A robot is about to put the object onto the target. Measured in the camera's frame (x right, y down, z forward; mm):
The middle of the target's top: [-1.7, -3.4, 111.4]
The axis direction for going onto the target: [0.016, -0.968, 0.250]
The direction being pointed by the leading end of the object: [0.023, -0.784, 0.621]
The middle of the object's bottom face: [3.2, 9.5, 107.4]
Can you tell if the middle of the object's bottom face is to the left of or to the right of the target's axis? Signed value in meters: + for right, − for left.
0.0051
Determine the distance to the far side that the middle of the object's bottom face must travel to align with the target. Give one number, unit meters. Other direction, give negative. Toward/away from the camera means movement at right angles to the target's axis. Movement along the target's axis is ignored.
0.0006
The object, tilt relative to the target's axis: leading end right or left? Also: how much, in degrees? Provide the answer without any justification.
0°
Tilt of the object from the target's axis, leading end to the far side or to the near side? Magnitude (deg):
24° to the far side
